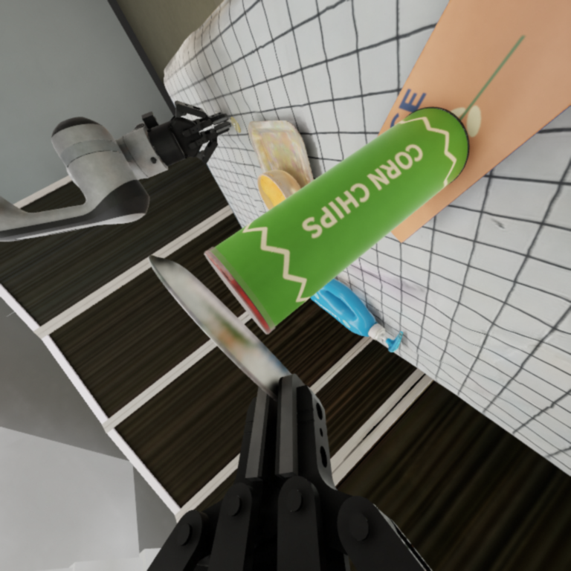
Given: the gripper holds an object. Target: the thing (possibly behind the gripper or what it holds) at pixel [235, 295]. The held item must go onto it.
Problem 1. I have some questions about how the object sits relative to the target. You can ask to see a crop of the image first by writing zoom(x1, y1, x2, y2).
zoom(110, 200, 340, 430)
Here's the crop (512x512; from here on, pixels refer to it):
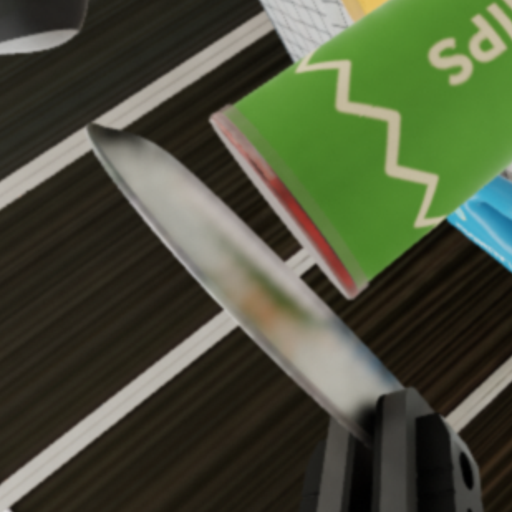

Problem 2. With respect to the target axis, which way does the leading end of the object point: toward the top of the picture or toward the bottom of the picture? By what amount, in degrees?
6° up

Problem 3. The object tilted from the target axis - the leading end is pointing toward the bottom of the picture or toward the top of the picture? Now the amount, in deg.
6° up

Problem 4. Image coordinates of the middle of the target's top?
(279, 212)

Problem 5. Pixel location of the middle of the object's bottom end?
(293, 276)

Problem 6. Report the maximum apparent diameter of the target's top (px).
233

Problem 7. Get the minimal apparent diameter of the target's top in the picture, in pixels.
8

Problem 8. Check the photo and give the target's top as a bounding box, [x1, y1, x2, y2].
[207, 118, 350, 301]

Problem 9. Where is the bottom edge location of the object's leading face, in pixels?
(421, 404)

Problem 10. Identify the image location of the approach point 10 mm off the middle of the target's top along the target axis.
(252, 232)

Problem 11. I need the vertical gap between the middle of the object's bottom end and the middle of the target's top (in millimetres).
8.4

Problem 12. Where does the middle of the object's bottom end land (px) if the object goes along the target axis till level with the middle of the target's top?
(315, 258)
